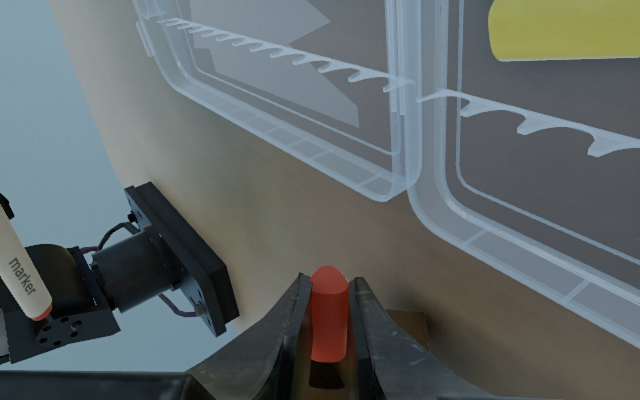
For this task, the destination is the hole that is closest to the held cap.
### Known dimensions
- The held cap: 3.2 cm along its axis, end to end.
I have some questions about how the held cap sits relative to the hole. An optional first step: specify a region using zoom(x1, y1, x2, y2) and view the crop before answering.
zoom(220, 230, 390, 400)
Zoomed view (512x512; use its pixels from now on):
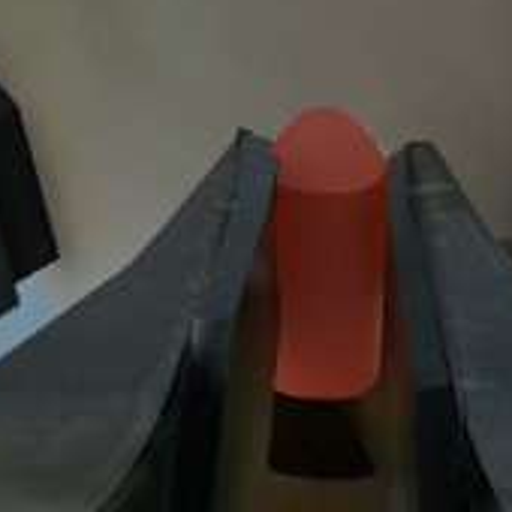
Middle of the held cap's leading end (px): (320, 354)
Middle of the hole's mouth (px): (320, 406)
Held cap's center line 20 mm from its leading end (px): (323, 235)
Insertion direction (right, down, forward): [-0.09, 0.66, 0.75]
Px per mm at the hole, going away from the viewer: 8.7
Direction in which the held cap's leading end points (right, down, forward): [0.00, 0.79, 0.61]
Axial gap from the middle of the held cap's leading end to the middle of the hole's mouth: 6 mm
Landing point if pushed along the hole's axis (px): (315, 378)

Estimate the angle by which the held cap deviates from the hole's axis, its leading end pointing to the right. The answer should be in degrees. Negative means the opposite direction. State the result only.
7

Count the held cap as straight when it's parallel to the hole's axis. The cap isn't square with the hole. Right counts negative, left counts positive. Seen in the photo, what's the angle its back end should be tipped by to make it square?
-7°

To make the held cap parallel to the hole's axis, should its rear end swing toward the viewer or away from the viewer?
Toward

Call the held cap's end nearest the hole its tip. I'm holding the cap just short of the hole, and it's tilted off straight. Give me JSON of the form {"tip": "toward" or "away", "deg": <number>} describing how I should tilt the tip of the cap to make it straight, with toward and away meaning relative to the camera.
{"tip": "away", "deg": 10}

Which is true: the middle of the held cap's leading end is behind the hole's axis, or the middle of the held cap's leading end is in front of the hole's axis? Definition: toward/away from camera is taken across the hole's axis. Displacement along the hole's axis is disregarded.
Behind

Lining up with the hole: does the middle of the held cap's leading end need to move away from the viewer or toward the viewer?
Toward

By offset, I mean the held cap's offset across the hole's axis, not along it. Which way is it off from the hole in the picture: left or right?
Left

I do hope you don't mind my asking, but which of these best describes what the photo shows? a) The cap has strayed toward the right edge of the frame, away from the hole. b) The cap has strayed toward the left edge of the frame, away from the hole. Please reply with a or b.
b
